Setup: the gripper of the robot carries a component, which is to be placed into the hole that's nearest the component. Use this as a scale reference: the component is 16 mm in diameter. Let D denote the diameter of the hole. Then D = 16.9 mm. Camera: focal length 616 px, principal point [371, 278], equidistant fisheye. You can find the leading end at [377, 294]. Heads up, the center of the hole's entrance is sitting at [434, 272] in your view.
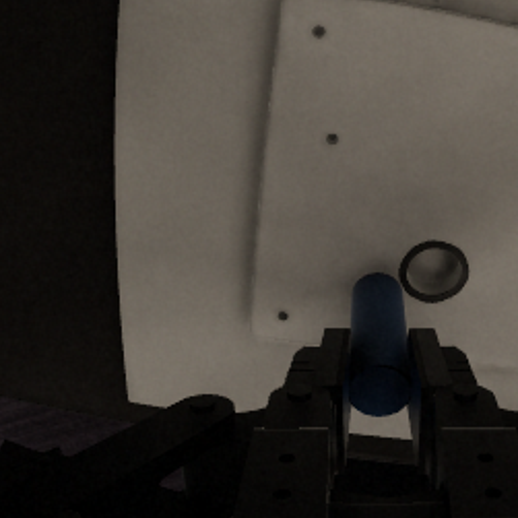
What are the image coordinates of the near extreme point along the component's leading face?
[373, 271]

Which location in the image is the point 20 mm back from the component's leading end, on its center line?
[378, 328]

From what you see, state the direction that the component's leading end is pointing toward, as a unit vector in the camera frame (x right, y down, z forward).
[0.00, -0.45, 0.89]

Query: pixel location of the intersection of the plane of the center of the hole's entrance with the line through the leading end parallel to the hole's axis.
[377, 292]

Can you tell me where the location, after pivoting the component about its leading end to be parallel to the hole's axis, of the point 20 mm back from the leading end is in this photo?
[378, 332]

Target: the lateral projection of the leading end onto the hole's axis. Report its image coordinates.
[434, 275]

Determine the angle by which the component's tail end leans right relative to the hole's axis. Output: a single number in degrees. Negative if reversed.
0

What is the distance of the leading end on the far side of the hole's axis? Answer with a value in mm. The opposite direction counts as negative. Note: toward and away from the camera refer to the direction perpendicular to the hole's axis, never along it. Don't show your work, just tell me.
4.6

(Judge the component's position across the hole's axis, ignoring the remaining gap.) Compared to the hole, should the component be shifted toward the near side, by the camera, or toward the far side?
Toward the near side, 4.6 mm.

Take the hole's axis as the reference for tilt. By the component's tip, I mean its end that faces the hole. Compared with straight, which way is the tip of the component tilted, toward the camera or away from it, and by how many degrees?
Away from the camera, 4°

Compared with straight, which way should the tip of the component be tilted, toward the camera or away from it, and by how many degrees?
Toward the camera, 4°
